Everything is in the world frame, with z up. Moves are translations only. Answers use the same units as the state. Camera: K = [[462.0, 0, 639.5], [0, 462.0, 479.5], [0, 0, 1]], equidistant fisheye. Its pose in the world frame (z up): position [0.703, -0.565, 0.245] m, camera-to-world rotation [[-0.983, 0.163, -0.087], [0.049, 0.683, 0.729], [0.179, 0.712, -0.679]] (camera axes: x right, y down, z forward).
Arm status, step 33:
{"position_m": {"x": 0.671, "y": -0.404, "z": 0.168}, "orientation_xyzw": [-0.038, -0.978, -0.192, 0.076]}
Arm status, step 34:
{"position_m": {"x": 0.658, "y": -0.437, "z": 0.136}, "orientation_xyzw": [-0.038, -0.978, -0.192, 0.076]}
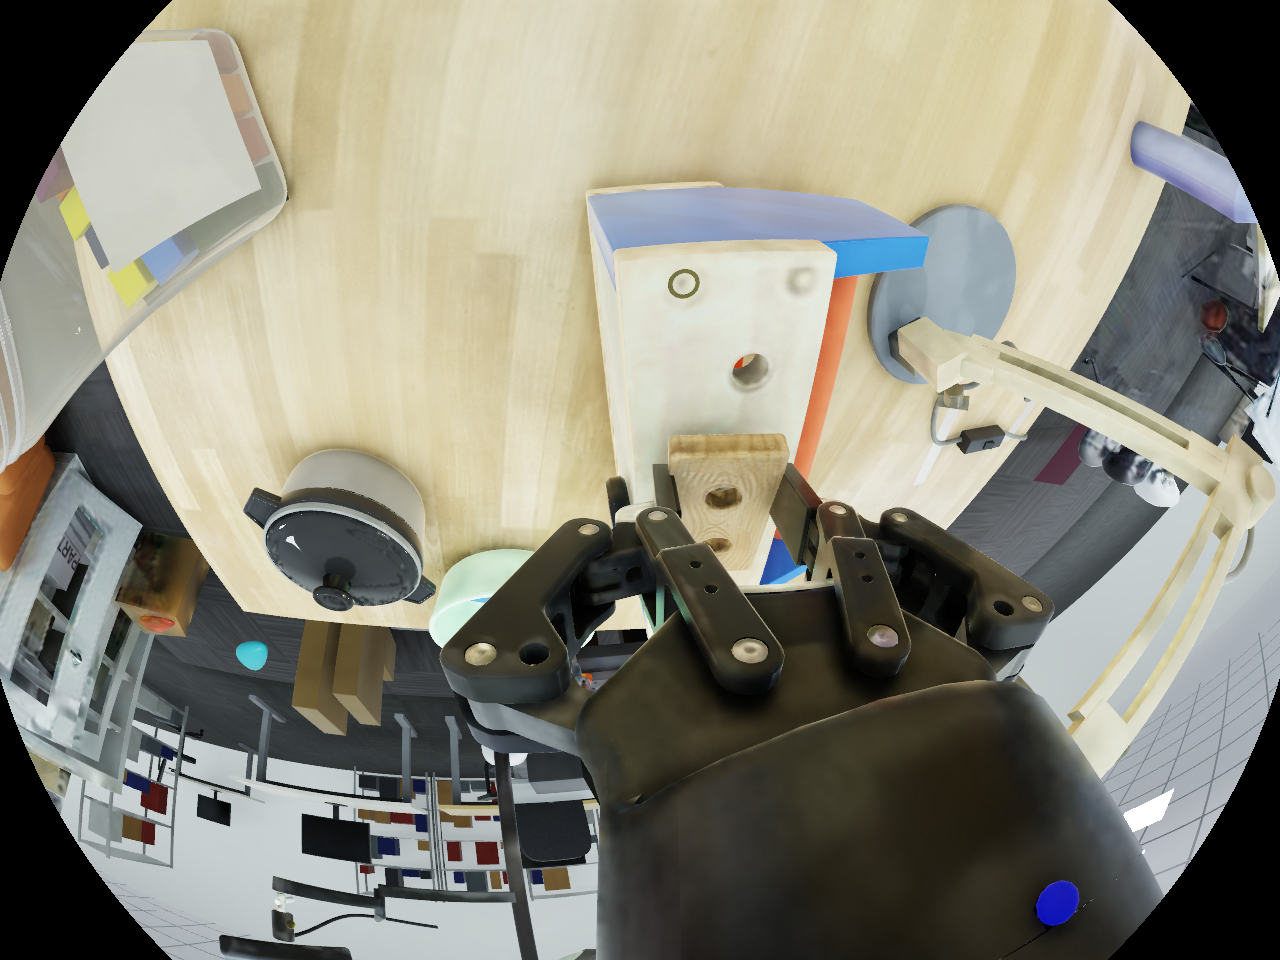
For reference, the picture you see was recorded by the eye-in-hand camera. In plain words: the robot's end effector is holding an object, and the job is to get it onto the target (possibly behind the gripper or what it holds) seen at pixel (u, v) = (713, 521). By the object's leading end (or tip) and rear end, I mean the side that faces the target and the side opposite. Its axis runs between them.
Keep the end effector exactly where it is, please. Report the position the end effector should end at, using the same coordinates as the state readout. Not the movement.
{"x": 0.658, "y": -0.437, "z": 0.136}
